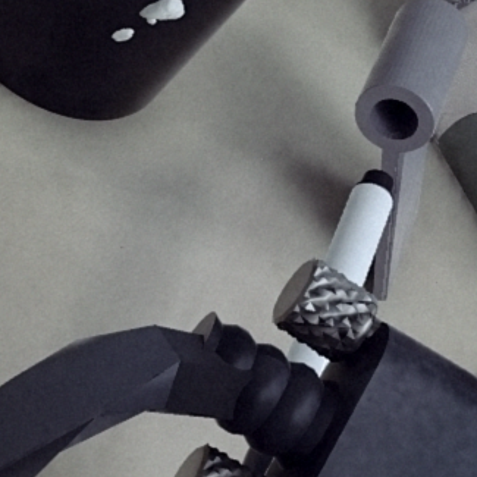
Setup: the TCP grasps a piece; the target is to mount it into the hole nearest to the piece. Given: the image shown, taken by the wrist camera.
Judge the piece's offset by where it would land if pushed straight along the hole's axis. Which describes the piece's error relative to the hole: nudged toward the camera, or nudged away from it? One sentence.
It's nudged toward the camera.
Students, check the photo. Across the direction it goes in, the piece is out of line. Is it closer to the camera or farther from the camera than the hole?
Closer
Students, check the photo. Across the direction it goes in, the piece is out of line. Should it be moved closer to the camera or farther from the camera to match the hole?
Farther
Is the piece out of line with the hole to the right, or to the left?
right
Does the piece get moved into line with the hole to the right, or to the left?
left
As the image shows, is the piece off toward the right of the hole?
Yes
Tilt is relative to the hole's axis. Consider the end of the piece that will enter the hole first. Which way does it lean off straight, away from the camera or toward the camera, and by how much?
Toward the camera, 8°
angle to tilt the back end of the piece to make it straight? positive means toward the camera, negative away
+8°
